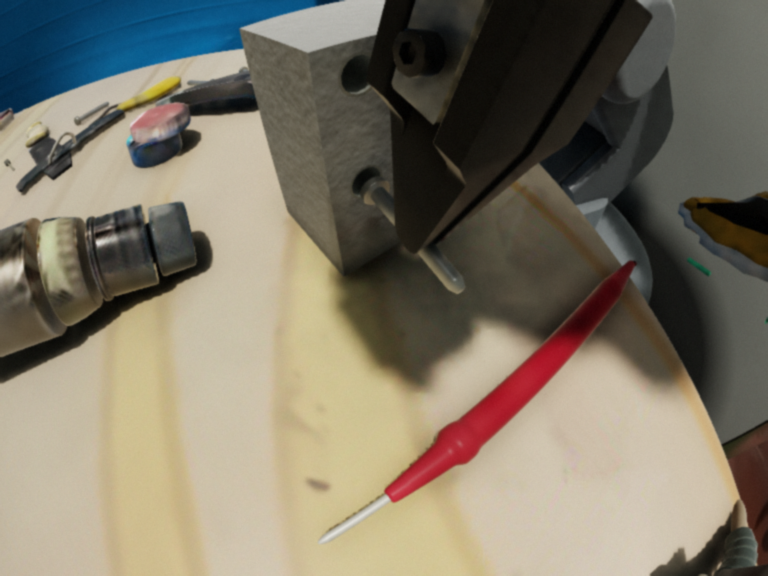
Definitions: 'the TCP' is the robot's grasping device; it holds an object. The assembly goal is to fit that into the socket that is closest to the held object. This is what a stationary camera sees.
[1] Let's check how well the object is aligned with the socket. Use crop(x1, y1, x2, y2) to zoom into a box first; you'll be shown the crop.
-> crop(310, 100, 500, 290)
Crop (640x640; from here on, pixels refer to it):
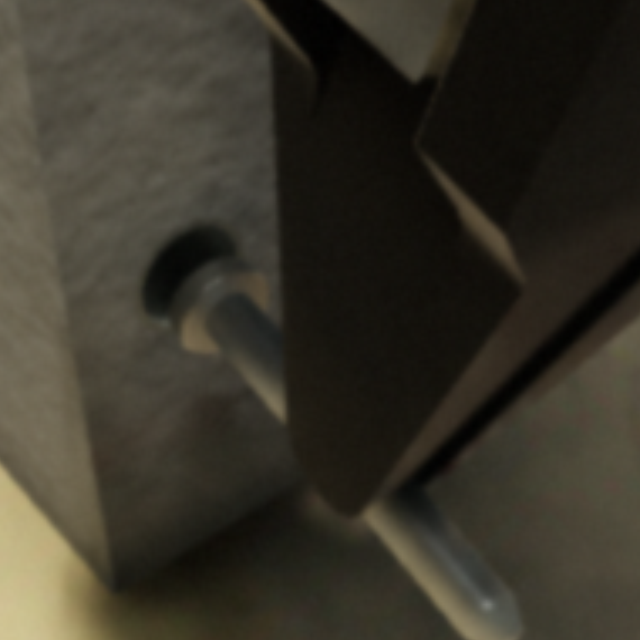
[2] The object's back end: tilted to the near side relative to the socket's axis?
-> no
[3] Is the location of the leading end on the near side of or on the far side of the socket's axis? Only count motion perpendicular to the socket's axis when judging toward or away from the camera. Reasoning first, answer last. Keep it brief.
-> Leading end at [203, 288], socket at [190, 276]
Gap along the axis ≈ 2.2 mm
Pushed straight in, it lands at [185, 272]
Its miss has a component of 6.7 px to the near side
Scale that way ≈ 9.25 px/mm
Offset = 6.7 / 9.25 = 0.7 mm
Answer: near side
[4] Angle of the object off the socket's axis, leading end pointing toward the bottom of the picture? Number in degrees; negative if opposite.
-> -7
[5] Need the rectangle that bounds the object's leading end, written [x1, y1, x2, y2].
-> [160, 248, 245, 327]
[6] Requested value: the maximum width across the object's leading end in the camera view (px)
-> 102
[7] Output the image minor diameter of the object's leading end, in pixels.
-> 58
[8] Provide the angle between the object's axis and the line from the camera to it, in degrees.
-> 55
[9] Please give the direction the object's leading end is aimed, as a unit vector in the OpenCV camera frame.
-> [-0.56, -0.75, 0.36]
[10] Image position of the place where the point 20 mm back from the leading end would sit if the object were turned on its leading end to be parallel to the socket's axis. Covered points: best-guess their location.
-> [405, 461]
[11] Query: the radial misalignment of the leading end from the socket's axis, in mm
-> 0.7
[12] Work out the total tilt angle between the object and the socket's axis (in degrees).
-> 7
